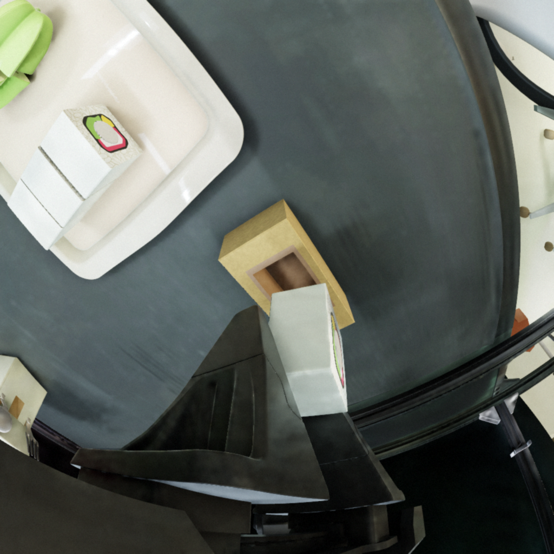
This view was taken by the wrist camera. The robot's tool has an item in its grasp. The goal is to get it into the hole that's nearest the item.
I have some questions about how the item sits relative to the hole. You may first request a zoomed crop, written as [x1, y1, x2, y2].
[170, 190, 450, 470]
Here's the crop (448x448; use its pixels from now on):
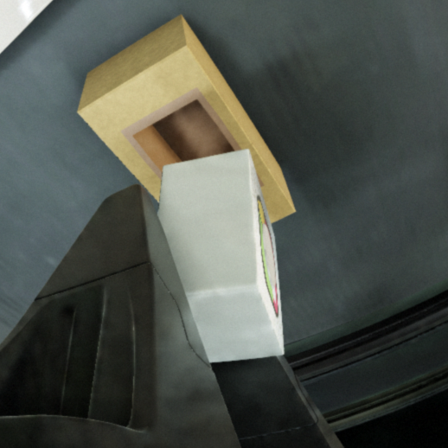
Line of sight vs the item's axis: 50 degrees

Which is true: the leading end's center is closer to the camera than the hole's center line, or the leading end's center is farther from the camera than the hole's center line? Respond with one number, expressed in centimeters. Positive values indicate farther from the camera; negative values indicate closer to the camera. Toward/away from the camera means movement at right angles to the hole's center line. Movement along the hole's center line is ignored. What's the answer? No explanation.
-1.01

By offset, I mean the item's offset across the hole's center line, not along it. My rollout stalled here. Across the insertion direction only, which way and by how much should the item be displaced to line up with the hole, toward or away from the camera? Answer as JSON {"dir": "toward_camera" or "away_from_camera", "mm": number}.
{"dir": "away_from_camera", "mm": 10.1}

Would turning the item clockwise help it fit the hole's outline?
No.

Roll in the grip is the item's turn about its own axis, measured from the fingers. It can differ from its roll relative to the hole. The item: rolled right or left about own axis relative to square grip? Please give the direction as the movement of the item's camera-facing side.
Right
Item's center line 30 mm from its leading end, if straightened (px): x=240, y=295

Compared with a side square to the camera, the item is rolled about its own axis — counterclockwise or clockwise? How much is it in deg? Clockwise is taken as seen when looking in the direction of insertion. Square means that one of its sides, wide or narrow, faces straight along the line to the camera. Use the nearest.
Counterclockwise, 13 degrees

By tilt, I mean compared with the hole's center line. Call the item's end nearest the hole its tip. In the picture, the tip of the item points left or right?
right

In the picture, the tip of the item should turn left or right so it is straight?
left
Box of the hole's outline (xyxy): [131, 98, 256, 211]
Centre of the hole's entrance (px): x=196, y=160
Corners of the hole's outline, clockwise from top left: x=131, y=136, x=198, y=98, x=256, y=181, x=195, y=211
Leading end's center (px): x=224, y=203
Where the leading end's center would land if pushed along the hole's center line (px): x=210, y=133

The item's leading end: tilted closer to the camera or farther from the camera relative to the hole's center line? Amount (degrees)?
Closer, 6 degrees

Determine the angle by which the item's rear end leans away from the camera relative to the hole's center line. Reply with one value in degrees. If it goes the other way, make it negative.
6
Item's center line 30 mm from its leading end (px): x=225, y=304
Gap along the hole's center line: 3.36 cm
